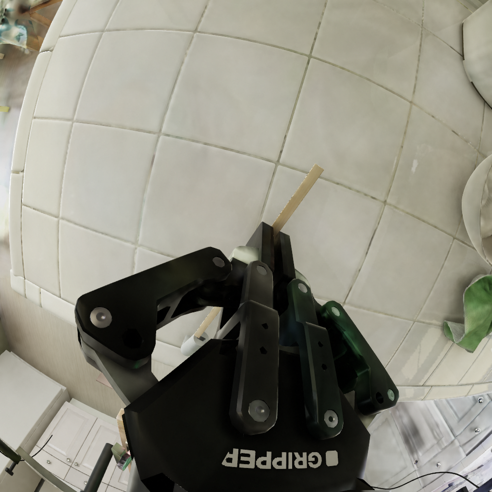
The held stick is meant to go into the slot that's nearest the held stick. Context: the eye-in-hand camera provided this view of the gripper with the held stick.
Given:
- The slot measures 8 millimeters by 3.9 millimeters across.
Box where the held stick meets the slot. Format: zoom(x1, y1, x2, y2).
zoom(150, 280, 250, 380)
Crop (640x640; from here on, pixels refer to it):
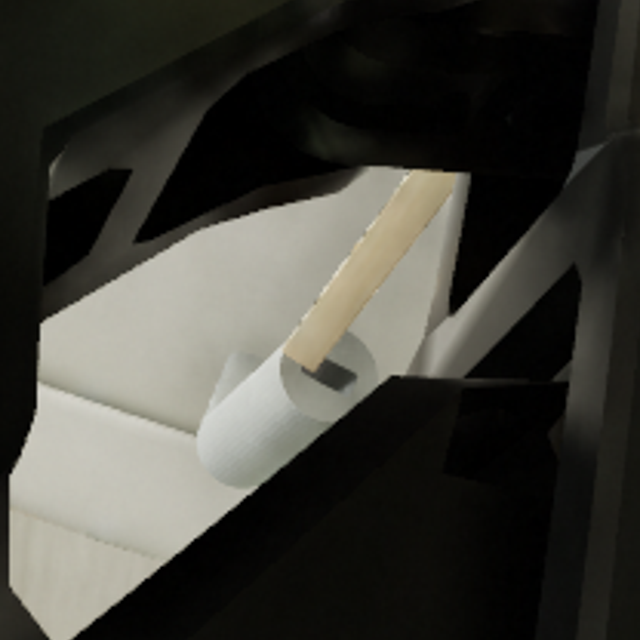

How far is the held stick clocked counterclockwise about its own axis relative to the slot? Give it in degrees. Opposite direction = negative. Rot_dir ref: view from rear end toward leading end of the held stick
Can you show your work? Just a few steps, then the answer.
Across its leading end, its midline runs from (282, 347) to (315, 369)
Matched to the slot, that would run from (281, 349) to (316, 367)
So it's rolled about 6° clockwise
So: -6

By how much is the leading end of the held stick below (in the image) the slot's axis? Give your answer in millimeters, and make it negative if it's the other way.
-0.2

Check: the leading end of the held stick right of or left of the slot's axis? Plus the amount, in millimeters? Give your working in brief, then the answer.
Leading end at (299, 358), slot at (329, 373)
Gap along the axis ≈ 3.8 mm
Pushed straight in, it lands at (291, 365)
Its miss has a component of 38.9 px left
Scale that way ≈ 6.86 px/mm
Offset = 38.9 / 6.86 = 5.7 mm
So: 5.7 mm left

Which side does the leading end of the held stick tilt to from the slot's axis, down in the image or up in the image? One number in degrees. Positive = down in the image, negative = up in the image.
12

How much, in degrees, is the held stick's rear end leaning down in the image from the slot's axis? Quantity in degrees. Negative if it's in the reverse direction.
-12

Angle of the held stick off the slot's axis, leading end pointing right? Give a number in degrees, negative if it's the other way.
-2

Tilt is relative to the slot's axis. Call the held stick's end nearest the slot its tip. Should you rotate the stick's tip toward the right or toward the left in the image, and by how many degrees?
Toward the right, 2°
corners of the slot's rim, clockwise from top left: (310, 348), (359, 375), (348, 398), (299, 371)
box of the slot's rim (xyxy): [299, 348, 359, 398]
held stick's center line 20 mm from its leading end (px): (350, 290)
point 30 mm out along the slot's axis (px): (402, 313)
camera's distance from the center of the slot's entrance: 23.0 cm
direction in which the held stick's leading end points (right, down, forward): [-0.47, 0.70, 0.53]
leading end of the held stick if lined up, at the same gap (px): (337, 366)
